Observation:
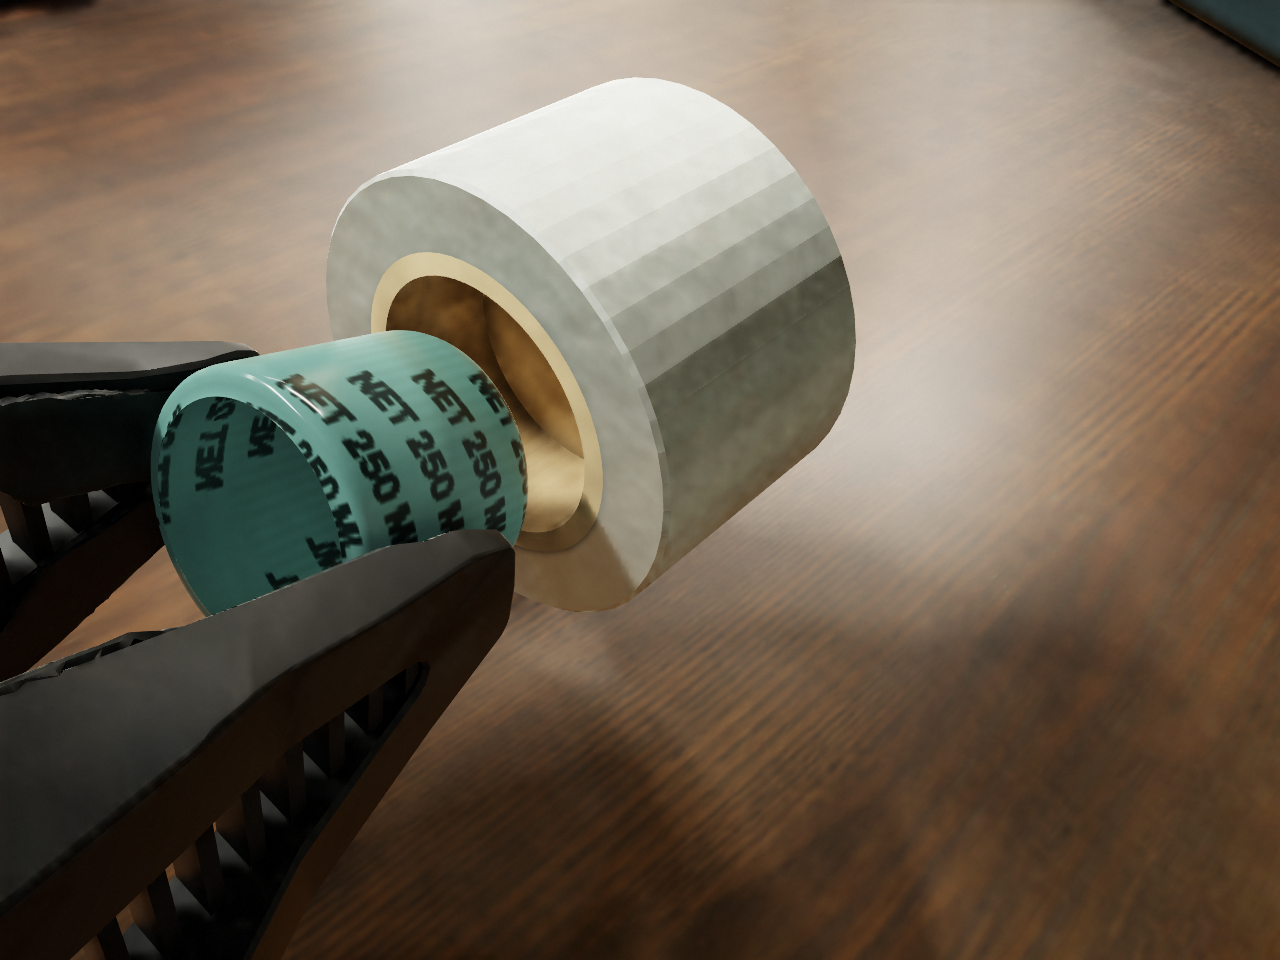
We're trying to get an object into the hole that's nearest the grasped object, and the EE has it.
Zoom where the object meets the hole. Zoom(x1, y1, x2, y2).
zoom(140, 40, 750, 650)
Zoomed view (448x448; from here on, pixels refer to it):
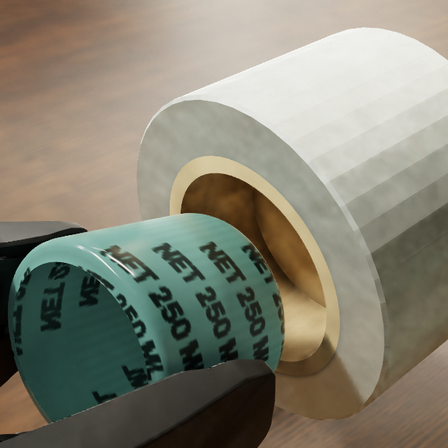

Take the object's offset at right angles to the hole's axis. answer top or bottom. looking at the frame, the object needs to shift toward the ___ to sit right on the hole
top

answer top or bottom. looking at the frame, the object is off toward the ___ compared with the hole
bottom

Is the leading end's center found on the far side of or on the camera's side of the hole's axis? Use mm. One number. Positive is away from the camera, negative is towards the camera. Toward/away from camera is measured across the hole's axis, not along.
+4

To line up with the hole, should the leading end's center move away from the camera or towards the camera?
Towards

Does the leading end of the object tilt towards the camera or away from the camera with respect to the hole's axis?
Away

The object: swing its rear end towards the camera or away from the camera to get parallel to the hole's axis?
Away

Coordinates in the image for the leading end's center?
(216, 305)

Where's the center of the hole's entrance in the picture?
(249, 271)

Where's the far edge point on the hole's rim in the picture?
(206, 298)

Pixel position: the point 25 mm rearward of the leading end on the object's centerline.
(96, 351)

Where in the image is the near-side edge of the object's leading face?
(278, 272)

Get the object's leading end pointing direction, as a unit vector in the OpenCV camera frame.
[0.54, -0.28, 0.80]

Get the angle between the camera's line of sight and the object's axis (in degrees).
46 deg

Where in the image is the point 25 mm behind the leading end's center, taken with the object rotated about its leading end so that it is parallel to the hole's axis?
(88, 383)
